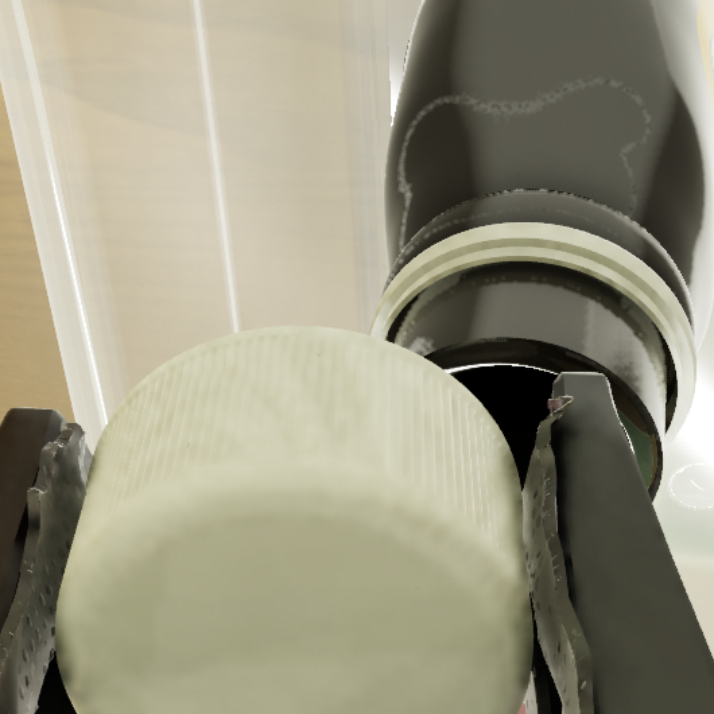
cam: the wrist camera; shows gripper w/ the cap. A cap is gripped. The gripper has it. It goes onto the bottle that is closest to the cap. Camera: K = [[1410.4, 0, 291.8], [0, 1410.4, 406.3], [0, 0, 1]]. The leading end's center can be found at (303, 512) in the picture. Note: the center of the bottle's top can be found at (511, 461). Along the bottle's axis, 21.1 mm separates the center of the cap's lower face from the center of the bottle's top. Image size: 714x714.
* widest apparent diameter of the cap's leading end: 433 px
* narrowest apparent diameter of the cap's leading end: 347 px
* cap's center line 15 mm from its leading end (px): (291, 663)
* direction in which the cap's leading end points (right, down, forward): [0.05, -0.54, 0.84]
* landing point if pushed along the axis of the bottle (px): (362, 336)
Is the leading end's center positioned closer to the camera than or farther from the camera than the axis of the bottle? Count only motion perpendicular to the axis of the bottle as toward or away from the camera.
closer
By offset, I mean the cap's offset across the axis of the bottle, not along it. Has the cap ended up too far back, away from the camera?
No
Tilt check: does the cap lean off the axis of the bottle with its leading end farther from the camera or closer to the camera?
farther
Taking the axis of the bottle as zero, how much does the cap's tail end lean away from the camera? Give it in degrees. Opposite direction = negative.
-7
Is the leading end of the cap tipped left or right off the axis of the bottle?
left
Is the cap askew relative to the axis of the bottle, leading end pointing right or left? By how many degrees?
left, 9 degrees
